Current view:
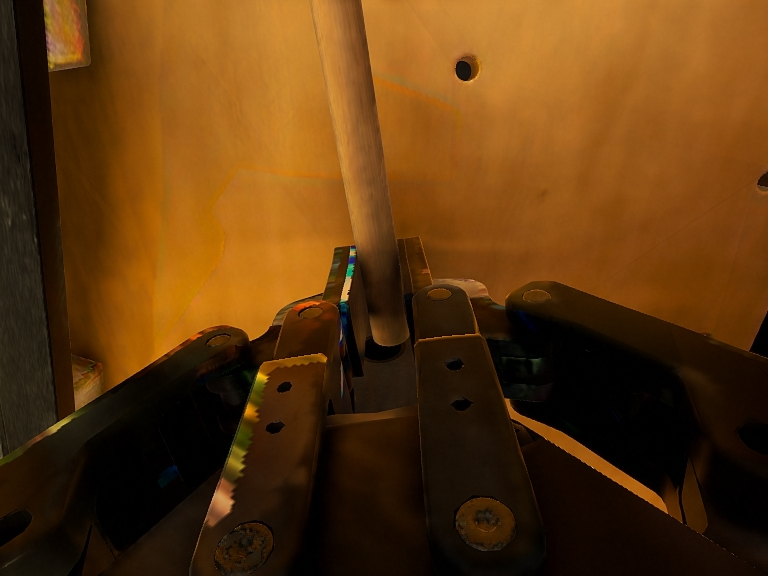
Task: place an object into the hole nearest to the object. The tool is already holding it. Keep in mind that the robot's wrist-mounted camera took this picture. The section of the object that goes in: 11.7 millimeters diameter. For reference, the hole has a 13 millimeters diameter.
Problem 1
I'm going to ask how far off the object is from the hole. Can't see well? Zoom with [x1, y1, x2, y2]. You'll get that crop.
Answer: [290, 230, 450, 390]
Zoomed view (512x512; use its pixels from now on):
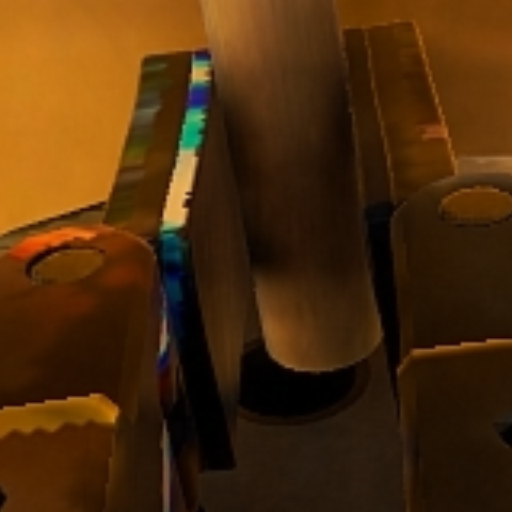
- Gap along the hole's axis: 3.8 mm
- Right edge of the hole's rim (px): (357, 369)
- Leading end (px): (325, 340)

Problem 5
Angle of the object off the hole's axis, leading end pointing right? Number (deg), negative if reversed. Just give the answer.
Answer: 3

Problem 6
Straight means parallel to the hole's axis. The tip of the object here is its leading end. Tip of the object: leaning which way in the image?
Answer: Right
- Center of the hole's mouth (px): (291, 376)
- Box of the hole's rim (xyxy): [226, 338, 357, 417]

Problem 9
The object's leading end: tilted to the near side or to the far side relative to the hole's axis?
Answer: Near side

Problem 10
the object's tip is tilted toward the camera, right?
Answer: yes
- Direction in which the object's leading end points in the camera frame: [0.15, 0.88, 0.46]
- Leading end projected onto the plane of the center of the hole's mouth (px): (328, 372)
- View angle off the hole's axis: 54 degrees
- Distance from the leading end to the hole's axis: 3.6 mm
